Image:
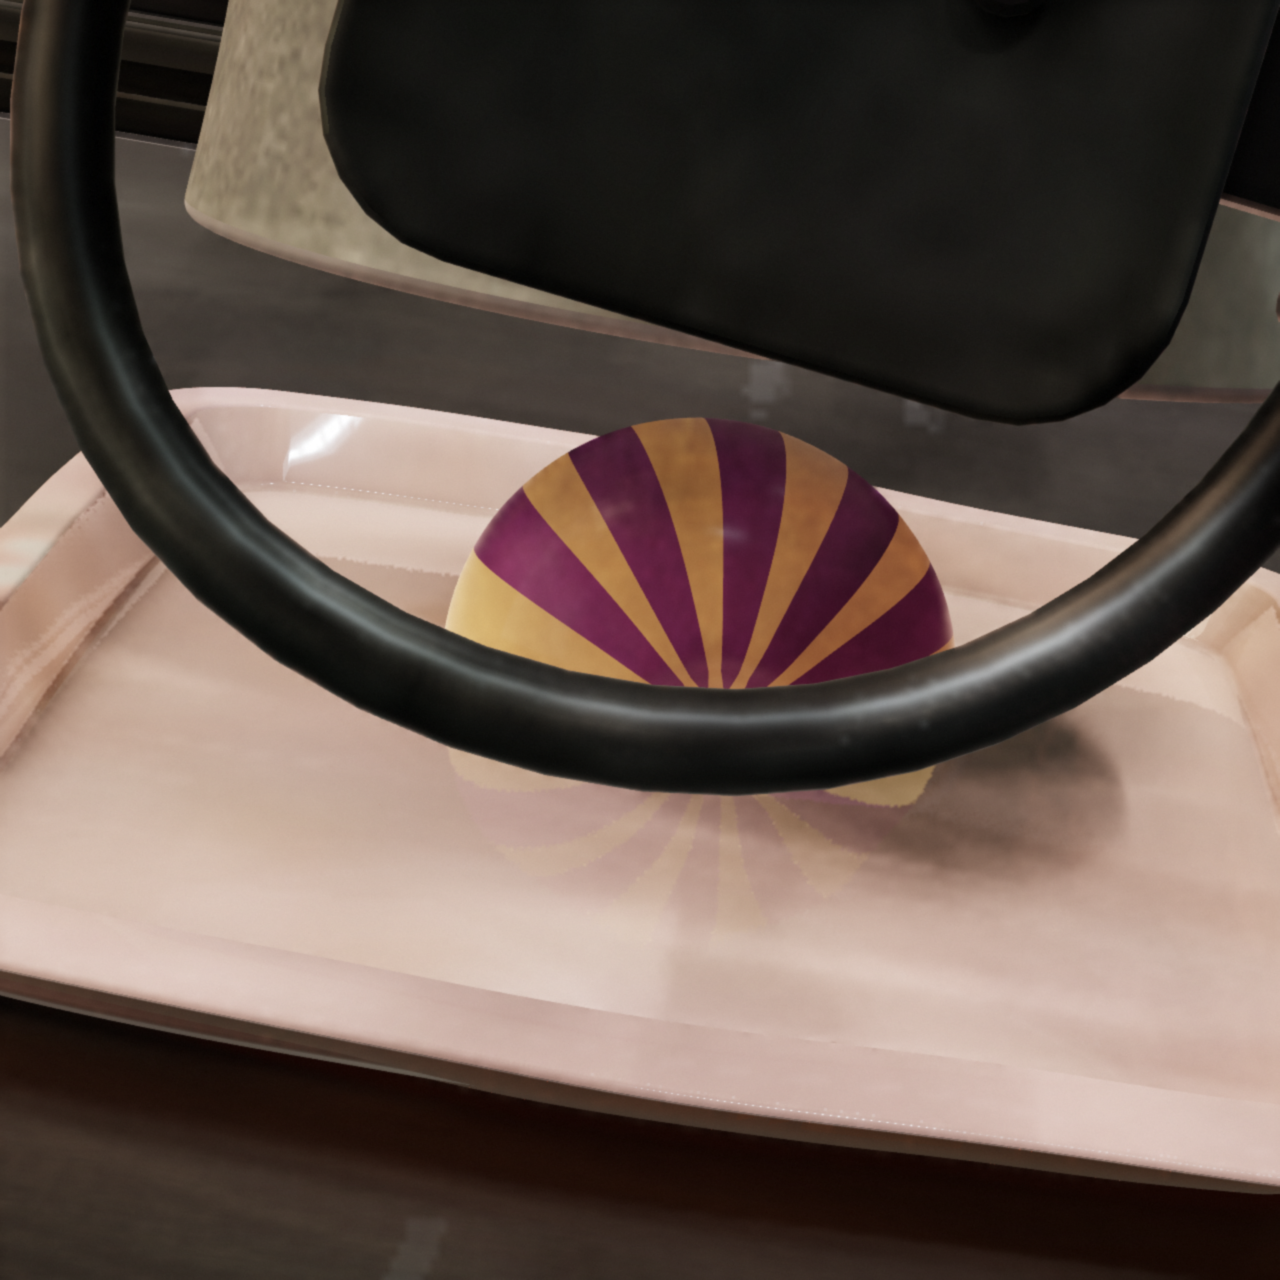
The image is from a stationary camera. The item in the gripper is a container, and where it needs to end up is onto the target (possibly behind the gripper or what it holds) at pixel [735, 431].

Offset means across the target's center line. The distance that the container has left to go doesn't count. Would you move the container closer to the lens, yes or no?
No
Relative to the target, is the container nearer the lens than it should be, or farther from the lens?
Nearer
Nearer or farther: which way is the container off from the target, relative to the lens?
Nearer
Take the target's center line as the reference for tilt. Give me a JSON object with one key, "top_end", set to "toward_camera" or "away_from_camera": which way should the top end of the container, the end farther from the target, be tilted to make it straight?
{"top_end": "toward_camera"}
